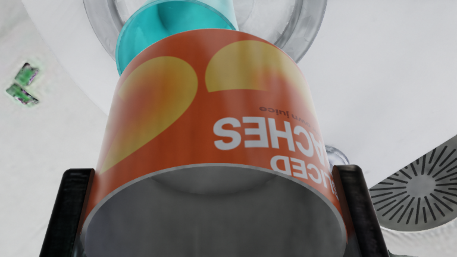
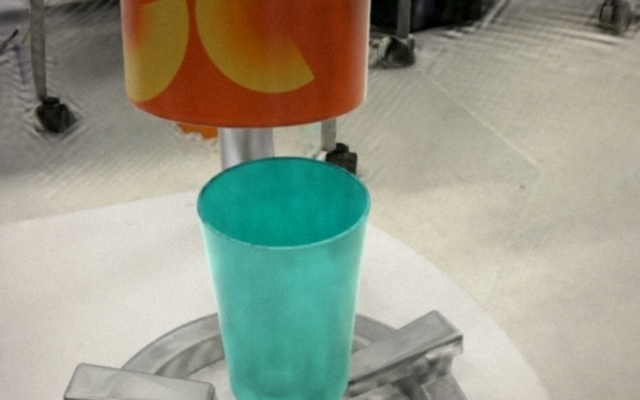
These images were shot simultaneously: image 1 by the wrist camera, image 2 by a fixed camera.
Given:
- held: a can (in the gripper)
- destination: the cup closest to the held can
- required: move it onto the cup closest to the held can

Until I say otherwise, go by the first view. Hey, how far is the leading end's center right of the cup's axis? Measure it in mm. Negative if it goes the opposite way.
14.1

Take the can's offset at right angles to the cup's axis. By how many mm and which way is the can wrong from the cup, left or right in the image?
14.1 mm right

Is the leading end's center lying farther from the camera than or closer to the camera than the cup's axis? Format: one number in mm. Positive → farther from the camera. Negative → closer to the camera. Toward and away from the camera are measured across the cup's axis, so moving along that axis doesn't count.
3.7

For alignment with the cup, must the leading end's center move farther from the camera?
No

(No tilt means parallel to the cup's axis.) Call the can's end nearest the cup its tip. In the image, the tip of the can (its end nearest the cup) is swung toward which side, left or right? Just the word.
left

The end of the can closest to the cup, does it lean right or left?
It leans left.

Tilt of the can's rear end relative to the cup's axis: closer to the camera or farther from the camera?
Farther

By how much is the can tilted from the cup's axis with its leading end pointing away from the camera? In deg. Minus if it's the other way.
-9.5
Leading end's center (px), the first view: (213, 113)
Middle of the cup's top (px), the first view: (180, 63)
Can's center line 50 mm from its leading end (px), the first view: (214, 238)
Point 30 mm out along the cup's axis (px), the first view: (170, 101)
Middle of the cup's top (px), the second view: (283, 198)
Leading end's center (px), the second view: (247, 95)
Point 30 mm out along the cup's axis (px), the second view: (281, 101)
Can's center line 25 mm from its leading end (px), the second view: (246, 3)
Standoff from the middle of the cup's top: 26.6 mm
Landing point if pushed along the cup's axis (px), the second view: (251, 178)
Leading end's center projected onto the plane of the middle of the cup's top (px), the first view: (216, 78)
